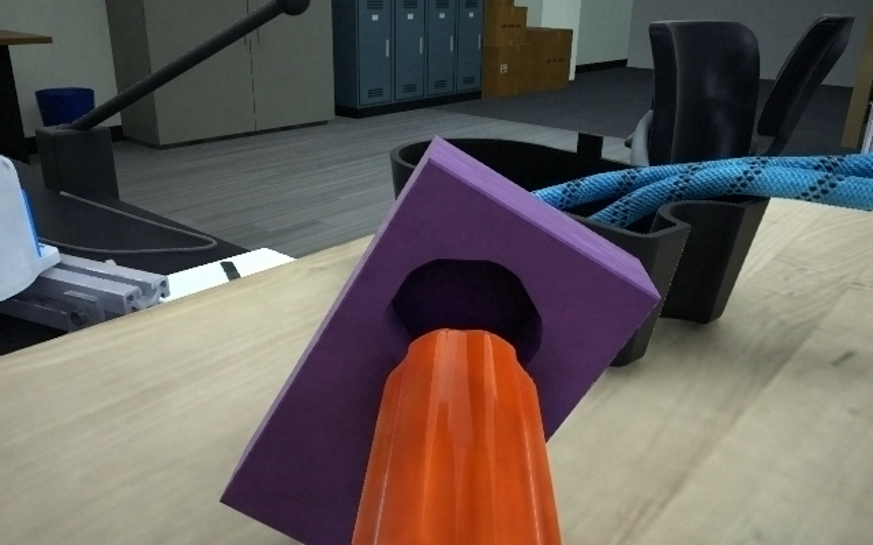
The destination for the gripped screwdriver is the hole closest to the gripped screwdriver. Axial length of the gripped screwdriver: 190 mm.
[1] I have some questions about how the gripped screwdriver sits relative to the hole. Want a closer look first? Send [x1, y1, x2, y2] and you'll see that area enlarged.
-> [290, 145, 690, 545]
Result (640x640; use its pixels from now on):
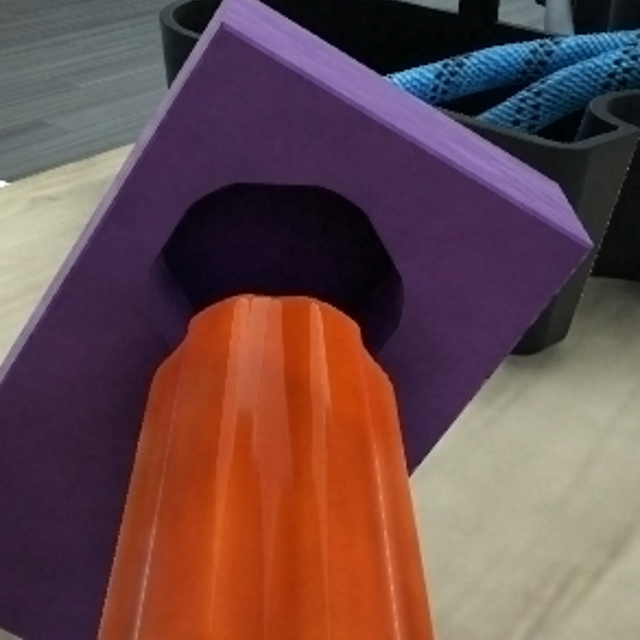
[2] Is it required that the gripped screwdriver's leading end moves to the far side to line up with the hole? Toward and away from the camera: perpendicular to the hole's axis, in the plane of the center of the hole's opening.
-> no
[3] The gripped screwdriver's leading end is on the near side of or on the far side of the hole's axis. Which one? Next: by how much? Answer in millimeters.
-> far side, 8.6 mm
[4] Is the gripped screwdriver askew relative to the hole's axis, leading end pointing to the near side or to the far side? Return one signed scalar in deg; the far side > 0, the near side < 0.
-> 0
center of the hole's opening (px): (274, 297)
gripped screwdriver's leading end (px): (272, 382)
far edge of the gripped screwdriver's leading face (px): (268, 470)
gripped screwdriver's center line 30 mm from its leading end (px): (268, 530)
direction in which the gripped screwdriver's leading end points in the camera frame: [0.04, -0.36, 0.93]
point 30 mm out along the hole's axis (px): (268, 422)
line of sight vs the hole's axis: 26°
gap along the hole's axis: 6.7 mm
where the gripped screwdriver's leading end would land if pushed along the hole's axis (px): (273, 356)
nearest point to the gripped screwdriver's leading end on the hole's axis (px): (273, 321)
